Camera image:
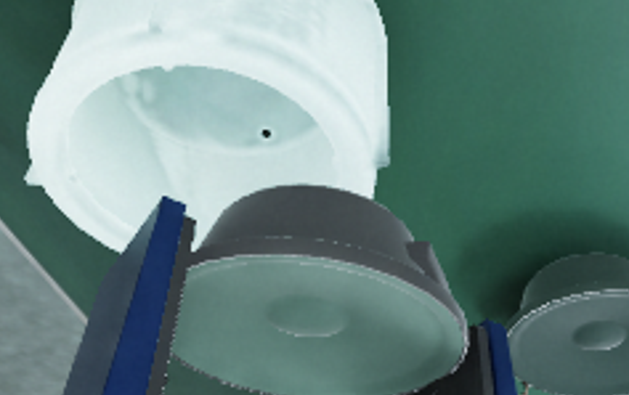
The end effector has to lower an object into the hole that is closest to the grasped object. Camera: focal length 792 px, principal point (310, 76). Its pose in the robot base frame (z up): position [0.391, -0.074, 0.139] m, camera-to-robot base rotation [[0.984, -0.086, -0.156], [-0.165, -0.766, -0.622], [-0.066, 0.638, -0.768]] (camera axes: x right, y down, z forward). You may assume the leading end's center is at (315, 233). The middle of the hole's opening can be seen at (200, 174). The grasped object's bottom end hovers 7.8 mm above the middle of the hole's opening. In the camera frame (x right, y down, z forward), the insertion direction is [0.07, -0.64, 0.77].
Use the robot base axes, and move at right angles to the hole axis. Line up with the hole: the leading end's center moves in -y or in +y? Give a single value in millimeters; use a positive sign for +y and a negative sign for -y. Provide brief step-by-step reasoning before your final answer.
Move right ≈ -21.7 mm, along [0.95, -0.31, 0.00]
Move away from the camera ≈ -2.2 mm, along [-0.31, -0.95, 0.00]
y: -21.7 × -0.31 + -2.2 × -0.95 = 8.8 mm
Final answer: 8.8
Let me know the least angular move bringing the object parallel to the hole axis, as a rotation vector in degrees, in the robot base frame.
[-7, 3, 0]
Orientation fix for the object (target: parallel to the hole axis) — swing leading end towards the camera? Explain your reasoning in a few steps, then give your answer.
If it were straight, the object would be seen about 51° from end-on
It's seen about 58° from end-on
Its back end leans 58 - 51 = 7° away from the camera, so its leading end points towards the camera
Final answer: No
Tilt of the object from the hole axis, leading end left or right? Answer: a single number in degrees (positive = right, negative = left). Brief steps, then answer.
Leading end at (315, 233)
10 mm back along its center line: (309, 284)
If it were straight, that would be at (311, 280)
The difference has a component of 0.9 px left
At about 5.99 px/mm, that's 0.9 / 5.99 = 0.2 mm
Its back end leans asin(0.2 / 10) = 1° that way, so its leading end points right
Final answer: 1
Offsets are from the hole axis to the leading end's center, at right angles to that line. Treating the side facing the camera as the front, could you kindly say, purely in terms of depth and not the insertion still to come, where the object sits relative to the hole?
Behind it
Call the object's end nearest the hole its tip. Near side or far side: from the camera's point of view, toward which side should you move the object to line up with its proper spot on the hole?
Near side
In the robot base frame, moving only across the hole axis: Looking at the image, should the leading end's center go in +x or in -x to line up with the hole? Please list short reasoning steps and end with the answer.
Move right ≈ -21.7 mm, along [0.95, -0.31, 0.00]
Move away from the camera ≈ -2.2 mm, along [-0.31, -0.95, 0.00]
x: -21.7 × 0.95 + -2.2 × -0.31 = -19.9 mm
Final answer: -x
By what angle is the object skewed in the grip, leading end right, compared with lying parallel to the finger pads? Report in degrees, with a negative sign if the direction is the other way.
0
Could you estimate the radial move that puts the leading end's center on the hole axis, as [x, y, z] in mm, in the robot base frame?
[-19.9, 8.8, 0.0]
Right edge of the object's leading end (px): (408, 248)
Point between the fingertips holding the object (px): (305, 308)
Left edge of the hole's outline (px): (62, 153)
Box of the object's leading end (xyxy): [221, 176, 410, 281]
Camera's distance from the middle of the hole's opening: 14.5 cm
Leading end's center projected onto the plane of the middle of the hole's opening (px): (317, 199)
